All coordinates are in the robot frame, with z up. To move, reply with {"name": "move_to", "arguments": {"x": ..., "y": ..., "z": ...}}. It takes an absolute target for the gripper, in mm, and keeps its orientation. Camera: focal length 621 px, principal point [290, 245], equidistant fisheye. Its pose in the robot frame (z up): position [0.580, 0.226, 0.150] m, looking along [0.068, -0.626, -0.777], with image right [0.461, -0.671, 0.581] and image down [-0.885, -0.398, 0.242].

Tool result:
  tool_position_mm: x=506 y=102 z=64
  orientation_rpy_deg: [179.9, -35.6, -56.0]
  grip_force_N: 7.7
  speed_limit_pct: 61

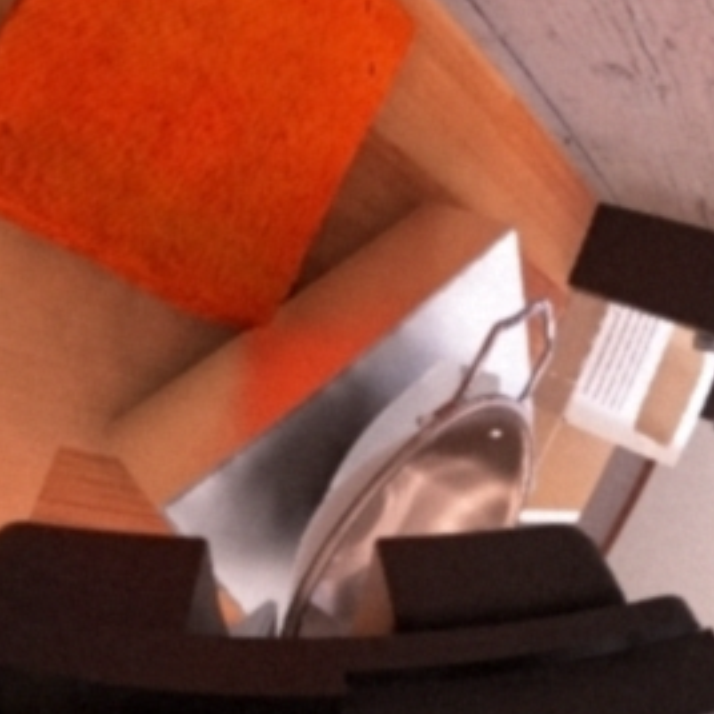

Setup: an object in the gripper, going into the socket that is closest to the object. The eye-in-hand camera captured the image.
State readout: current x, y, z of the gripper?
x=506 y=102 z=64

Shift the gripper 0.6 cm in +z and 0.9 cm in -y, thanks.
{"name": "move_to", "arguments": {"x": 506, "y": 93, "z": 70}}
